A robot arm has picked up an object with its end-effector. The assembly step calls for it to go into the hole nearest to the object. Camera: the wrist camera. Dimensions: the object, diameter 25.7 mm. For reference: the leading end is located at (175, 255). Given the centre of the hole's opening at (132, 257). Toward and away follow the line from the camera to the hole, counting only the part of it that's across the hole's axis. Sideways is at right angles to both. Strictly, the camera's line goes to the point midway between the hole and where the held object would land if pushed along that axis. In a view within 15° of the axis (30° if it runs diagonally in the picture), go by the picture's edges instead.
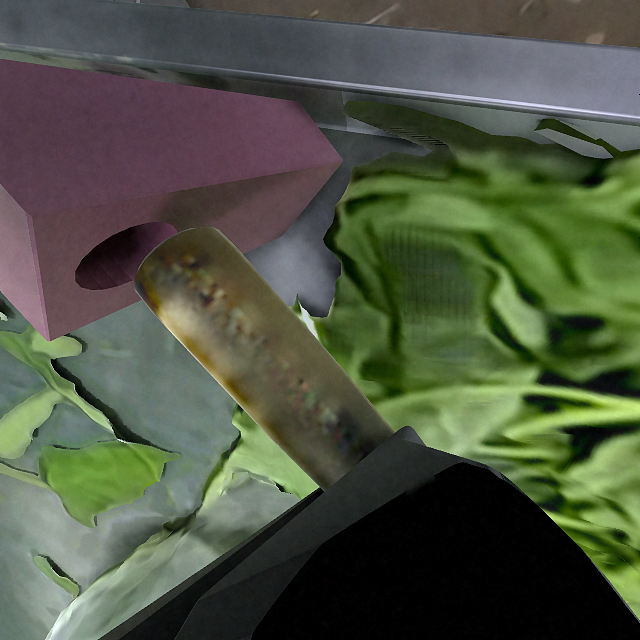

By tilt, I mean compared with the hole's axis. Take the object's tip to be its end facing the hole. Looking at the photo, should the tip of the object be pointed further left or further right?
It should be pointed further right.
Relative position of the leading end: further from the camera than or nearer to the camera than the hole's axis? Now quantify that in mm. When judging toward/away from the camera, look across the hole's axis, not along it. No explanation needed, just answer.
Nearer, 7.2 mm
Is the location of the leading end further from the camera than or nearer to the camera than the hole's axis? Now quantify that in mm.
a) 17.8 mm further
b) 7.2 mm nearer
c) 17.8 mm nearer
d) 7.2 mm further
b
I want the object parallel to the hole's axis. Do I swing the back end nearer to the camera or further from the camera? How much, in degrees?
0 degrees
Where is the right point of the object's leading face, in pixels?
(213, 229)
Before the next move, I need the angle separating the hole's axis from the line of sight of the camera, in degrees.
65 degrees
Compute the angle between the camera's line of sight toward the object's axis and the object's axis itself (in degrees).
69 degrees
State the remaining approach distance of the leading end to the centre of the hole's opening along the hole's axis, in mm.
8.4 mm
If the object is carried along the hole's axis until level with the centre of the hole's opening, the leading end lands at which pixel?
(152, 228)
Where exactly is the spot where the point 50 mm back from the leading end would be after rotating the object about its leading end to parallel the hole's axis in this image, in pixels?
(301, 403)
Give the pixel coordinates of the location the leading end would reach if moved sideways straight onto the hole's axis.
(153, 282)
